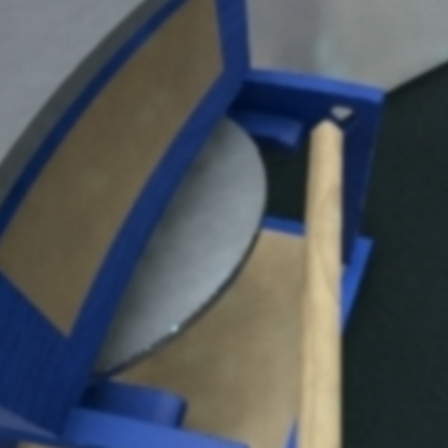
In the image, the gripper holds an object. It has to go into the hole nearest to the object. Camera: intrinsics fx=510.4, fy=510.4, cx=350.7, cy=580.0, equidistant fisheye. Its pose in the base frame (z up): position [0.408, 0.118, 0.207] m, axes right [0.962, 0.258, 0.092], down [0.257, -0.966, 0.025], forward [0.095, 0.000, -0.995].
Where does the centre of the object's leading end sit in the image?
[327, 125]

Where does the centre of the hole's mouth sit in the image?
[340, 120]

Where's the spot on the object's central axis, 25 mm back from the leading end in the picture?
[324, 175]

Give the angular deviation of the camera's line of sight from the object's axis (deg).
34

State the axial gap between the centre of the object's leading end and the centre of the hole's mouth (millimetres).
15

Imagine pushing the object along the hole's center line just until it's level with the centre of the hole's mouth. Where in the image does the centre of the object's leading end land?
[341, 97]

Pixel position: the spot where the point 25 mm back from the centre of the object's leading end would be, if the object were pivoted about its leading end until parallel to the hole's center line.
[299, 181]

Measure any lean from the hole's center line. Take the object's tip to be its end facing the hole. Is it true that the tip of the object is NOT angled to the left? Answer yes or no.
no

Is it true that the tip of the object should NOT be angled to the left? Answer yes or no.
yes

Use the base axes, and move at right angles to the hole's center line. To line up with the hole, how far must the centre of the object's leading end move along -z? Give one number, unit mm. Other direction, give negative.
10

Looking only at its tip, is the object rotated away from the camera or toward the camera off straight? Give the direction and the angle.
Away from the camera, 11°

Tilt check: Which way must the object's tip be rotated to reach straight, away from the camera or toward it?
The tip must be rotated 11° toward the camera.

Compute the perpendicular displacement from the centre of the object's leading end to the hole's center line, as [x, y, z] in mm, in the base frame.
[0.5, 0.1, -9.9]

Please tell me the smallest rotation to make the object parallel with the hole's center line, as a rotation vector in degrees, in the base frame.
[7, 0, -15]

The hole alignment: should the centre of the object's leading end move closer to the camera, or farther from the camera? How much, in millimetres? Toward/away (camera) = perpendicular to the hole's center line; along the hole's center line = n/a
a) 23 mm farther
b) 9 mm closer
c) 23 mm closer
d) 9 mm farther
d

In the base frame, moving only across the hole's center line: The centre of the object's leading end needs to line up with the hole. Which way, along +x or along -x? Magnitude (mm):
1 mm +x
